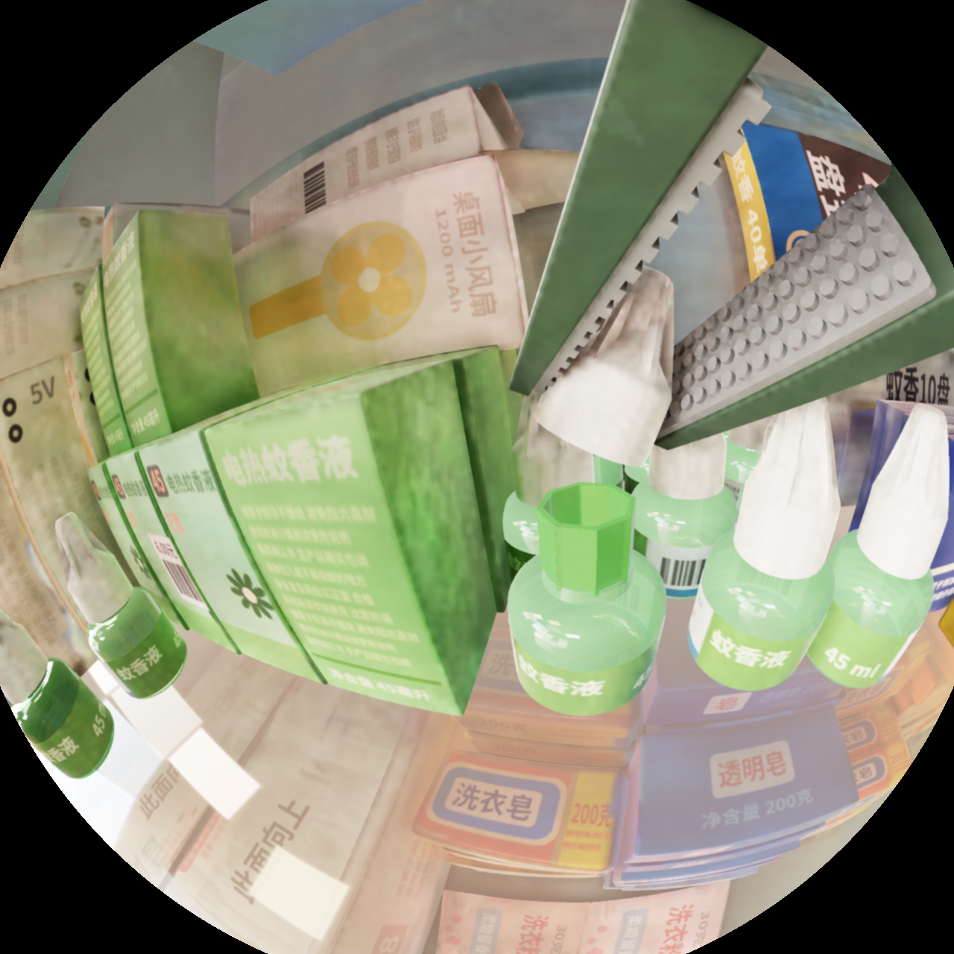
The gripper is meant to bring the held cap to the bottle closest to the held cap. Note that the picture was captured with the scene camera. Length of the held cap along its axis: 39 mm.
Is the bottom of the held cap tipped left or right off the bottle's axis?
left
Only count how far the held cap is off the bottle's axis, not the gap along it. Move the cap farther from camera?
No
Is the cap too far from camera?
Yes
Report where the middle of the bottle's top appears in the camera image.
(587, 503)
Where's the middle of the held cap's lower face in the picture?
(589, 438)
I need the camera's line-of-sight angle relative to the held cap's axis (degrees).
78.2
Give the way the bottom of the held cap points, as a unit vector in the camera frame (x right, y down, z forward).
[-0.30, 0.86, 0.41]
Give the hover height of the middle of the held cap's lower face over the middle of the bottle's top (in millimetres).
11.1
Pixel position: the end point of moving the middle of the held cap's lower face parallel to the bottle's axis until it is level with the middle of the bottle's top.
(591, 483)
